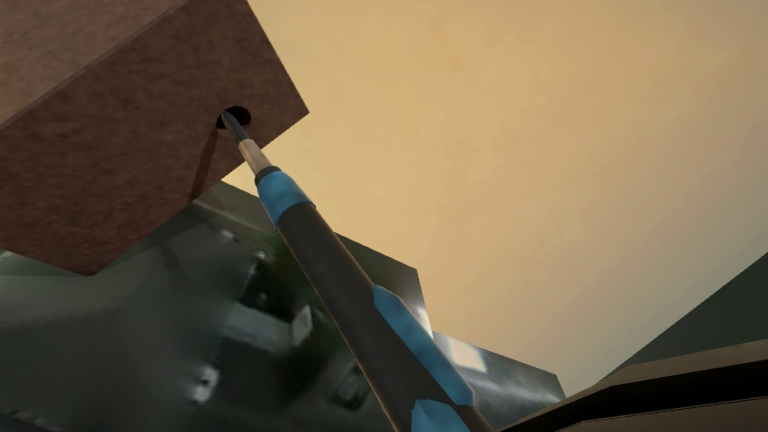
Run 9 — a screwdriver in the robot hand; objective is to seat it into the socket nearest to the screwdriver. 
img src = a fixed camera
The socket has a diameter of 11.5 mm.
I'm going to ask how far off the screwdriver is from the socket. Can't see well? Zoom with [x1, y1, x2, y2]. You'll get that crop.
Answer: [160, 50, 290, 180]
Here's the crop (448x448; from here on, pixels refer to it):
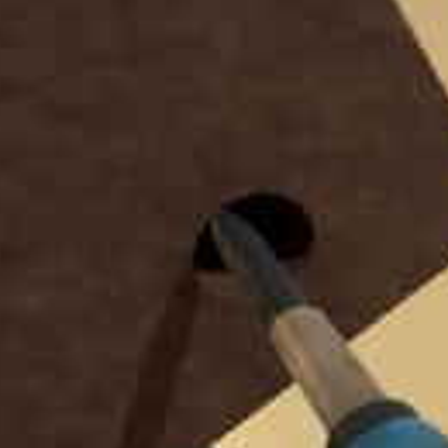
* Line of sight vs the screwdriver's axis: 40 degrees
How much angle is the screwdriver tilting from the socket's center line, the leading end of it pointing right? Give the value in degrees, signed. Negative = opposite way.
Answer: +3
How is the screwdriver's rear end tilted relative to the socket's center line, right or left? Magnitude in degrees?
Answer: 3 degrees left
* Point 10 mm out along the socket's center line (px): [305, 311]
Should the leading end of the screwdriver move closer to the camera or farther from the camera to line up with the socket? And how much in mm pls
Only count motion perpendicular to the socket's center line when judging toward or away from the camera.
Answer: 6.6 mm farther
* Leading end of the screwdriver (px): [220, 217]
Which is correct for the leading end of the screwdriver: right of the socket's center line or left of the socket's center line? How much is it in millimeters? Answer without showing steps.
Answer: 0.7 mm left
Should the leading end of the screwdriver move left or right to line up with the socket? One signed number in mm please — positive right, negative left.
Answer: +0.7
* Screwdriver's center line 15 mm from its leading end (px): [292, 321]
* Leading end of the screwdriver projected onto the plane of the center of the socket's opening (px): [212, 206]
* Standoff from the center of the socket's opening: 1.7 mm
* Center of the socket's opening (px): [255, 247]
